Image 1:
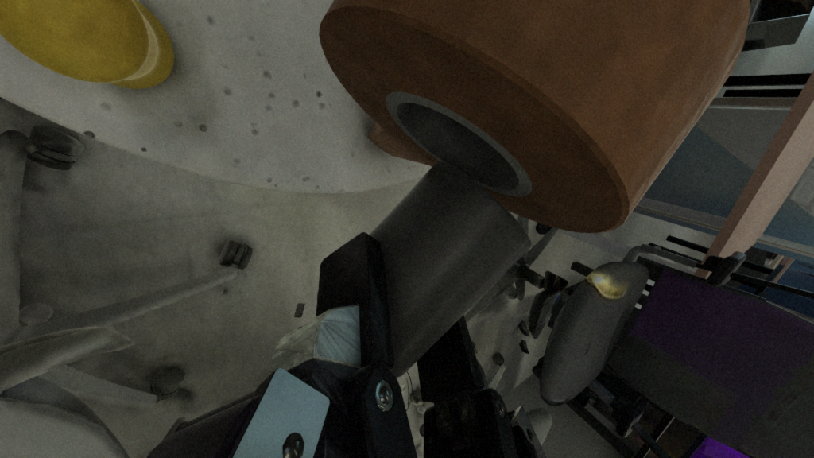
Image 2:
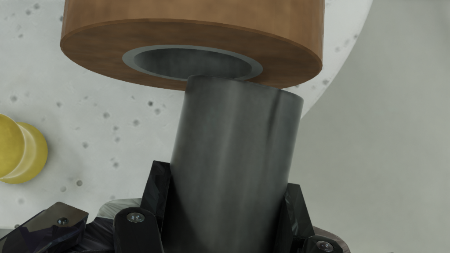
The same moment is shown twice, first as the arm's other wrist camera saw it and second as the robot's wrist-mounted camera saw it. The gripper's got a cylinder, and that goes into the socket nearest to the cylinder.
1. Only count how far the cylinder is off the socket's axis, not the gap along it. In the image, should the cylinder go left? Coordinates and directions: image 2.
Yes

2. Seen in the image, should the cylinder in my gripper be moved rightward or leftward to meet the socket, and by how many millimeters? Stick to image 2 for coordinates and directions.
Leftward, 20.2 mm

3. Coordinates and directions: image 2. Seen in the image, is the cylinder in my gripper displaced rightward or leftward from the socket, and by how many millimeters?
Rightward, 20.2 mm

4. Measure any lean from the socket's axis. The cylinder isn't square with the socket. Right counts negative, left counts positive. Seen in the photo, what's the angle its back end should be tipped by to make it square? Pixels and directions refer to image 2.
-8°

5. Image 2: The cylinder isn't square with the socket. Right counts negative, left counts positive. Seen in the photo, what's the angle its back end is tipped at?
8°

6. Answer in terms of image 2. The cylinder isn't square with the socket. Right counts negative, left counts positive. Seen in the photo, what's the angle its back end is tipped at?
8°

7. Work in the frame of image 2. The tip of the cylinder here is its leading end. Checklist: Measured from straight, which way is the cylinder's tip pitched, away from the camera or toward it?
The tip is pitched 6° toward the camera.

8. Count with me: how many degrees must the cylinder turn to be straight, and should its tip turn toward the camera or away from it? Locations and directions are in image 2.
6 degrees, away from the camera.

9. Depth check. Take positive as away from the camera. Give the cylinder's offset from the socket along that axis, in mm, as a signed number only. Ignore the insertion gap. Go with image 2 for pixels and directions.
-2.8

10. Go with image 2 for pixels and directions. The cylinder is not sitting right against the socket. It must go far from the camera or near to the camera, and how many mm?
Far from the camera, by 2.8 mm.

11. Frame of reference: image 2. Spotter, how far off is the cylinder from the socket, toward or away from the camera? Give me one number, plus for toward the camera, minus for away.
+2.8 mm
